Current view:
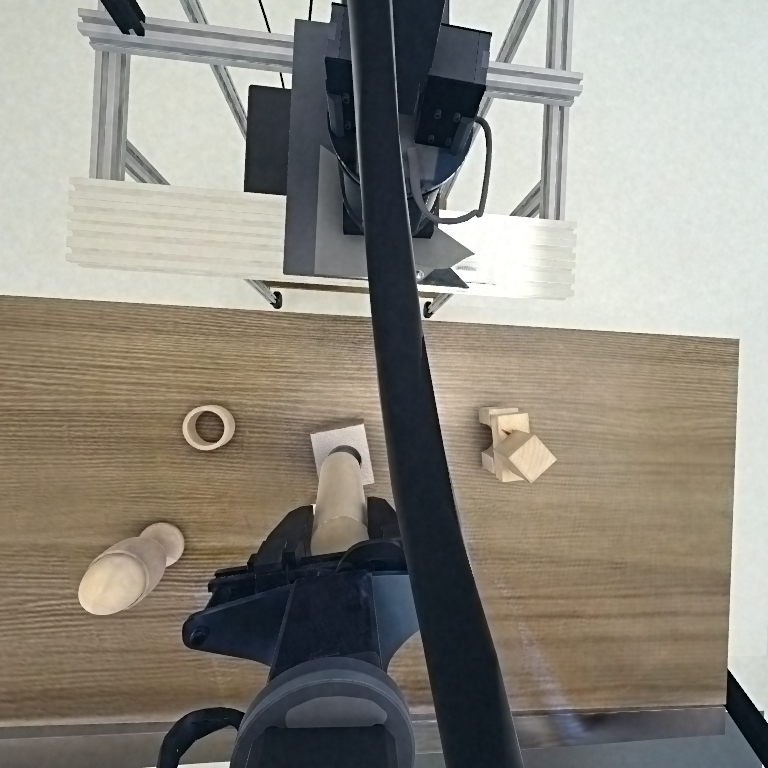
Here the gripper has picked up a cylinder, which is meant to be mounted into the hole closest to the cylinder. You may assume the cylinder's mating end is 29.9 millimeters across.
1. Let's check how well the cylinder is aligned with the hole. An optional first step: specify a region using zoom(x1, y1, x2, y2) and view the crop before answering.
zoom(270, 410, 420, 560)
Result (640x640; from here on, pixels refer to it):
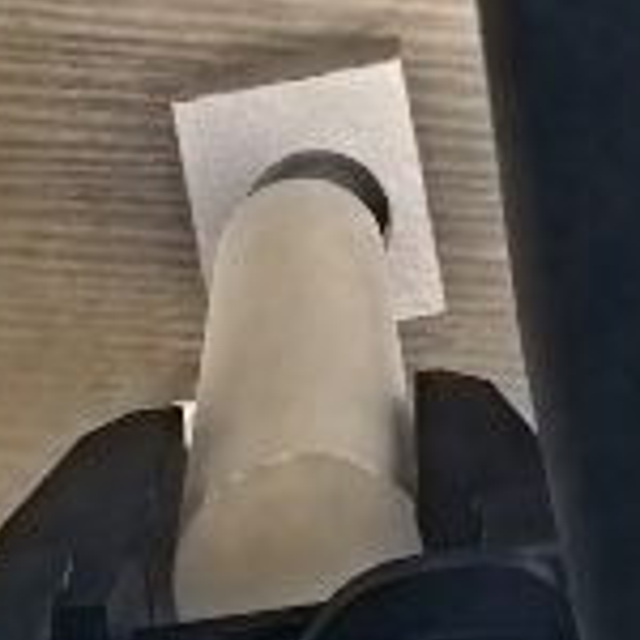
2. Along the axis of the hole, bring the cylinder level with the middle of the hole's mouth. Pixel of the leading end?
(310, 213)
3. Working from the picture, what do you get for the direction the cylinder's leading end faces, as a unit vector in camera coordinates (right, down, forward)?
[-0.14, -0.14, 0.98]
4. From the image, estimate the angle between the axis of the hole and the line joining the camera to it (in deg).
14°
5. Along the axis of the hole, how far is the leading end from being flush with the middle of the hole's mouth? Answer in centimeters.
Hard to tell from nearly end-on: roughly 2 to 4.9 cm. A side view would settle it.
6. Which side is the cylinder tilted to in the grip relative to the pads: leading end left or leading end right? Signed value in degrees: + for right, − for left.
-1
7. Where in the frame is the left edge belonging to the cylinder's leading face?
(216, 261)
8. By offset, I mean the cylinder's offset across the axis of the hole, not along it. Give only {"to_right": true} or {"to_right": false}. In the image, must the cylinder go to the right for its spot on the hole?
{"to_right": true}
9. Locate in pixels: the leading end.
(300, 257)
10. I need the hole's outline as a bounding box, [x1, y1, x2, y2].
[241, 150, 391, 299]
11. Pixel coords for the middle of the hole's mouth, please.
(316, 224)
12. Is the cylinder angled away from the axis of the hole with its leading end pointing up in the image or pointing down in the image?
Up
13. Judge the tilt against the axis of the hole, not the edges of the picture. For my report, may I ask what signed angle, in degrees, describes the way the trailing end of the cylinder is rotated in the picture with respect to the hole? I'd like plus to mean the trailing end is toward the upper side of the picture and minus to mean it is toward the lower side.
-8°
